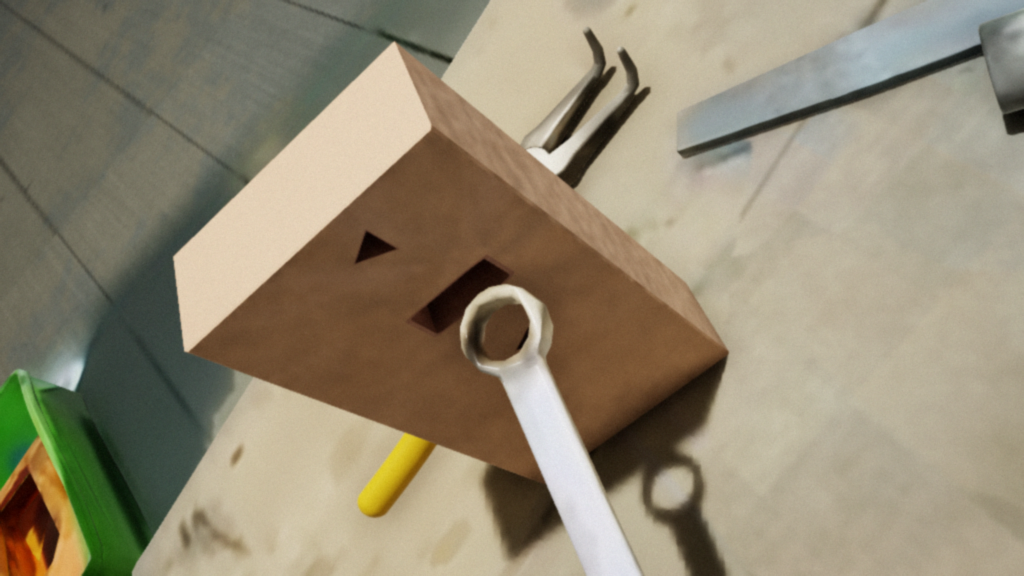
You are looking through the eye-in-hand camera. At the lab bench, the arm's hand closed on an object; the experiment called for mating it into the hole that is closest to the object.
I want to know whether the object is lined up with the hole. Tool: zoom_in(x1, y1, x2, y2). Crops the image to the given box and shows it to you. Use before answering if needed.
zoom_in(190, 76, 690, 576)
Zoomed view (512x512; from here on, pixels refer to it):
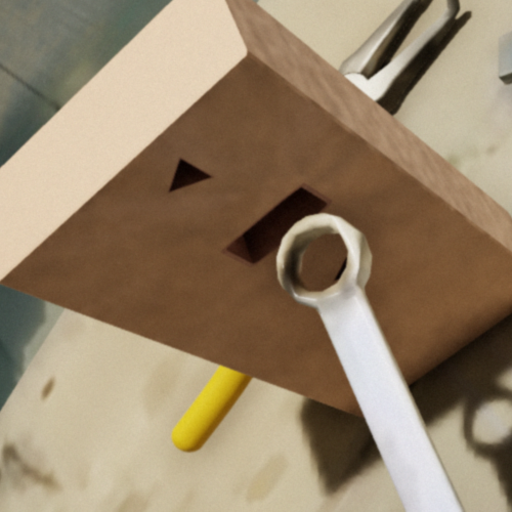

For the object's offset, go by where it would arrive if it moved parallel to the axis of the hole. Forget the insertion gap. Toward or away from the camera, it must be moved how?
Away from the camera

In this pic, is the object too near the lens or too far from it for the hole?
Too near

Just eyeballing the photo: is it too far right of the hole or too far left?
It's too far right.

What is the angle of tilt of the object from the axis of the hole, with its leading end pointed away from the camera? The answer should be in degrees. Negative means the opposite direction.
-16

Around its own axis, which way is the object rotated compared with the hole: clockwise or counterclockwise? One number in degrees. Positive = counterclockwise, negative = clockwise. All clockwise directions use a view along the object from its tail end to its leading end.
-7

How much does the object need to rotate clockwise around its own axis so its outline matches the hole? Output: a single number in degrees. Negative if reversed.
-7
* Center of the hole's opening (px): (276, 226)
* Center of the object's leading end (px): (306, 223)
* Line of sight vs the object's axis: 67°
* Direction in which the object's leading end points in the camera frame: [-0.39, -0.84, 0.38]
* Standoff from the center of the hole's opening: 3.6 mm
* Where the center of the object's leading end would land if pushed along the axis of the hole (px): (300, 209)
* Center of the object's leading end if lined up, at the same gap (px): (282, 241)
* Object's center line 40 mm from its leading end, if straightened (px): (385, 407)
